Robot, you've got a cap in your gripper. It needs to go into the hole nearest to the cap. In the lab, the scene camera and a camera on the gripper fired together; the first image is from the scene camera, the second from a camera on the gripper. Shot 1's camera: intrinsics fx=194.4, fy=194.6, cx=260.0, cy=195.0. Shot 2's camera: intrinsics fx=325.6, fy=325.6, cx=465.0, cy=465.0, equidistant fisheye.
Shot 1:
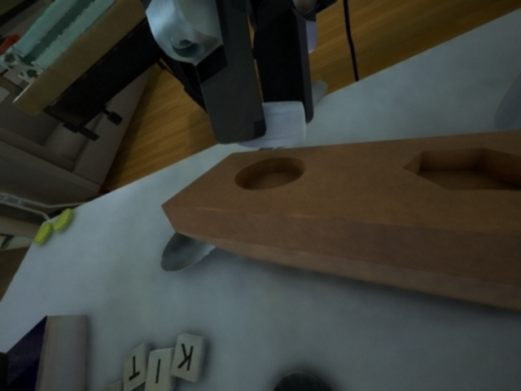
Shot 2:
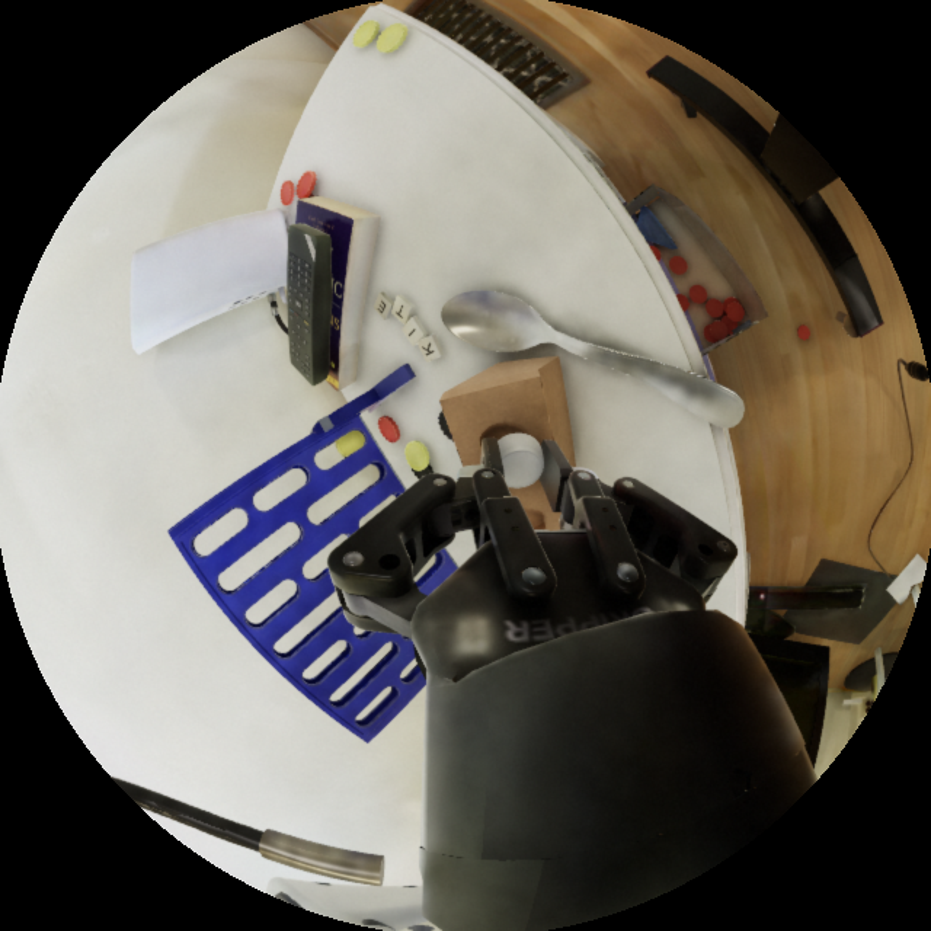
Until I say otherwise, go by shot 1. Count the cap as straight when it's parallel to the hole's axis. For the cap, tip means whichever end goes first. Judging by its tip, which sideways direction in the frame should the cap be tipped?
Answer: Right
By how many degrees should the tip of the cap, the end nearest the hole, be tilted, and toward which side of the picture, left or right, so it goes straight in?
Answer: 8° to the right
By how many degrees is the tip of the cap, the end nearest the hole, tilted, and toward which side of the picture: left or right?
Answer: 8° to the left
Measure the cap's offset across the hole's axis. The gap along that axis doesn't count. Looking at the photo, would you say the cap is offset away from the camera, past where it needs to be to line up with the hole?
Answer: Yes
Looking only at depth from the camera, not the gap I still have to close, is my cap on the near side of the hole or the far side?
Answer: It's on the far side.
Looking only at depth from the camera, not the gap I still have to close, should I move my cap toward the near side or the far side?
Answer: Toward the near side.
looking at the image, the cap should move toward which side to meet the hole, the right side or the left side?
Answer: the left side
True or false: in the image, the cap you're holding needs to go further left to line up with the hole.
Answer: True
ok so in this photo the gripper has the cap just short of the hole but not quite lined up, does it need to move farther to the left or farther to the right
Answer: farther to the left
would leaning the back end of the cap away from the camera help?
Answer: no
